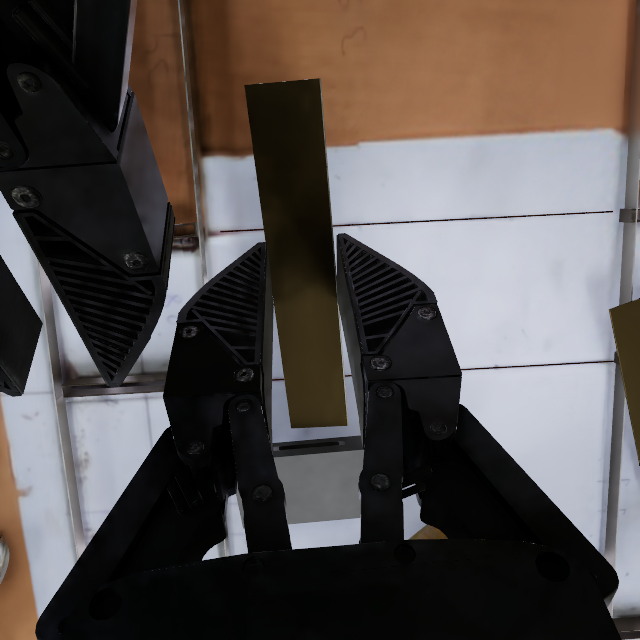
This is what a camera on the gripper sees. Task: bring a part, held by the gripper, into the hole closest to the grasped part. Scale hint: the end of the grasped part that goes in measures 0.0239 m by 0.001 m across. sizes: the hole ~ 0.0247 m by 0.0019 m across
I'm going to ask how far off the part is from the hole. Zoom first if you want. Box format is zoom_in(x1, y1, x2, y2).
zoom_in(210, 260, 440, 490)
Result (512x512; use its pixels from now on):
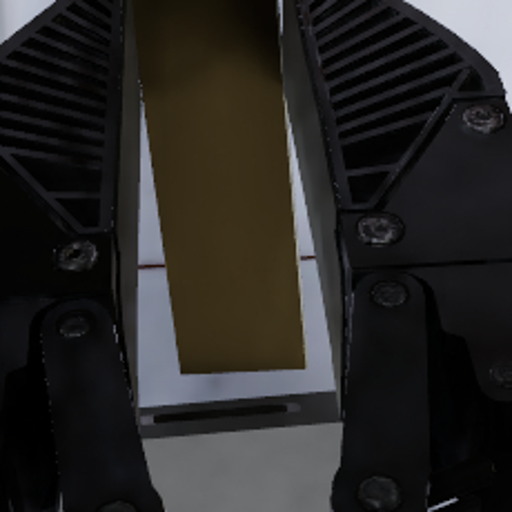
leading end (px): (244, 370)
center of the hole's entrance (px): (220, 413)
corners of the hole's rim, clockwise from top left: (153, 415), (287, 403), (288, 411), (153, 423)
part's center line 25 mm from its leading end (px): (232, 257)
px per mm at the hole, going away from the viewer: 4.1
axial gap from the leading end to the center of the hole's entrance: 4.4 mm
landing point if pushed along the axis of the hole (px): (245, 387)
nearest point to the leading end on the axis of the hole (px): (219, 396)
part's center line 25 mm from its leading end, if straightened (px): (236, 268)
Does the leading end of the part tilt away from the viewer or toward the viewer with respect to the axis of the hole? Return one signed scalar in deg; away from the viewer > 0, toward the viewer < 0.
-8
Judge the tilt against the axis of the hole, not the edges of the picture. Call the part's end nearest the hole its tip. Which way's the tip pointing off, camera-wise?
Toward the camera.
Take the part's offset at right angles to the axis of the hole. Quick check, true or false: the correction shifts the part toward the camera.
True
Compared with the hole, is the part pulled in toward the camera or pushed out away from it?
Pushed out
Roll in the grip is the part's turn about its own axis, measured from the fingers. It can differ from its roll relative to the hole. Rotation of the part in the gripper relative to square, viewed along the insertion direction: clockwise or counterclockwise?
Clockwise
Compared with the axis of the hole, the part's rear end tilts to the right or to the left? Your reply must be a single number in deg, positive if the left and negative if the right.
1
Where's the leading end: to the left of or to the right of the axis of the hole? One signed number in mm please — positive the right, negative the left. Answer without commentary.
5.0
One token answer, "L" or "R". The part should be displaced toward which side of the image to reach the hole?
L
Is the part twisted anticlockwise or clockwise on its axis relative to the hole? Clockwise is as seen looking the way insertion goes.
clockwise
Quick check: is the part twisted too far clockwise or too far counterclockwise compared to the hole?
clockwise
